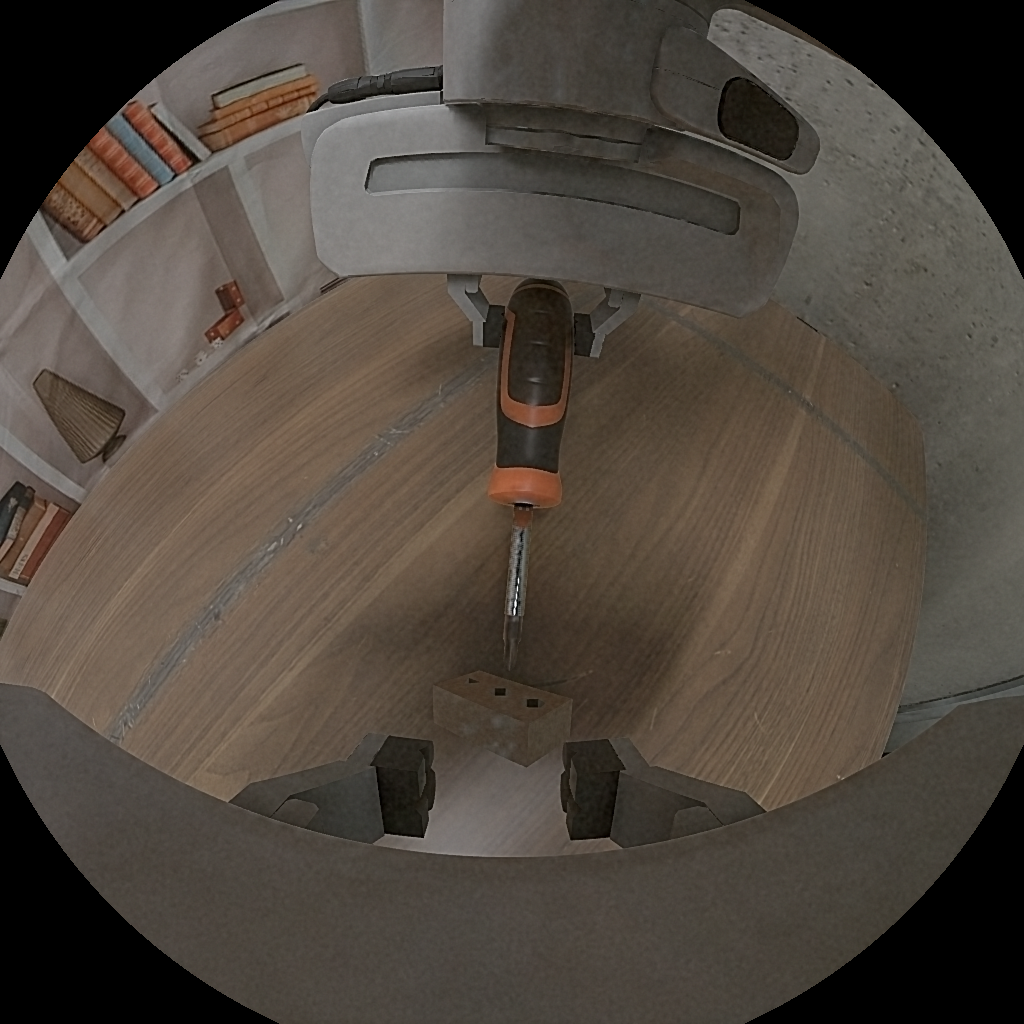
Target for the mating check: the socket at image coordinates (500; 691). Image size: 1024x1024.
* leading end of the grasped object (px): [509, 670]
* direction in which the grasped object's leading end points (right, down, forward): [-0.09, 0.98, -0.16]
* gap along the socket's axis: 8.1 mm
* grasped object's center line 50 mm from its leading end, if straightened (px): [512, 554]
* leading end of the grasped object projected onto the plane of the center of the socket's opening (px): [508, 687]

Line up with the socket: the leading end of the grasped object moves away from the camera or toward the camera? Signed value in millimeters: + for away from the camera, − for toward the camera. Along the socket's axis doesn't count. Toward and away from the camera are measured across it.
-5.7

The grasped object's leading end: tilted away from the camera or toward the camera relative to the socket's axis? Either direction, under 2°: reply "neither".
toward

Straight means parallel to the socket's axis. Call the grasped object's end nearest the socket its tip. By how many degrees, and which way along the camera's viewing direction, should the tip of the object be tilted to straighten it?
5° away from the camera

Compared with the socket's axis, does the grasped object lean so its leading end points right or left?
left

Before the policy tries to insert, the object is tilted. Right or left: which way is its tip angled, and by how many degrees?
Left, 4 degrees
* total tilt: 7°
